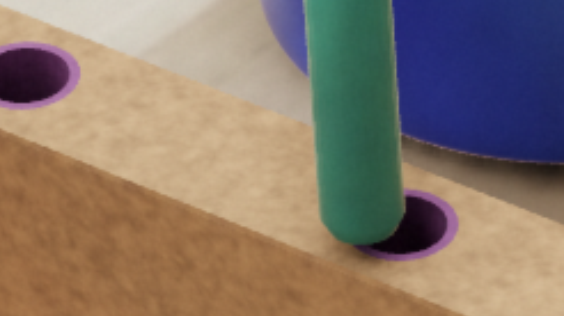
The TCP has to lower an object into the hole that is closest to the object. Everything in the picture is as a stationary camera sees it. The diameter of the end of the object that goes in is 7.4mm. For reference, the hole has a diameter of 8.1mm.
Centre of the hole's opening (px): (400, 224)
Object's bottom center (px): (363, 229)
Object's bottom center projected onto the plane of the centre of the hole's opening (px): (363, 238)
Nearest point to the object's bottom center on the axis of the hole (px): (400, 215)
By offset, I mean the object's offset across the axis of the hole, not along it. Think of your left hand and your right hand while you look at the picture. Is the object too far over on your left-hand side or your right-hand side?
It's too far over on the left-hand side.
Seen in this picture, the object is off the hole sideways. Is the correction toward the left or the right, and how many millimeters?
Toward the right, 3.2 mm
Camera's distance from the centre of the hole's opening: 52.7 cm
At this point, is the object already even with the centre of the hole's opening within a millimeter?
Yes
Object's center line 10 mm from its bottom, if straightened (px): (360, 137)
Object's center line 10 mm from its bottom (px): (356, 125)
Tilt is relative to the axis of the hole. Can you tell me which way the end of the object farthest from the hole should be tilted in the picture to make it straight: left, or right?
Right
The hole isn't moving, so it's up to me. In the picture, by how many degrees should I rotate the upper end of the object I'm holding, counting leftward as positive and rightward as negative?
-2°
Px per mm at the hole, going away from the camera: 7.3
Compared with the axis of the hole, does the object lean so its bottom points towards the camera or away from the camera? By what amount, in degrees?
12 deg towards
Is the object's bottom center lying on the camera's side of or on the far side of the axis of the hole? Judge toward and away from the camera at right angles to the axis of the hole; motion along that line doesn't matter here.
Camera's side
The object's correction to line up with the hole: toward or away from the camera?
Away
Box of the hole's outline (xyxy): [353, 195, 447, 254]
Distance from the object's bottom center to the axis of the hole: 3.7 mm
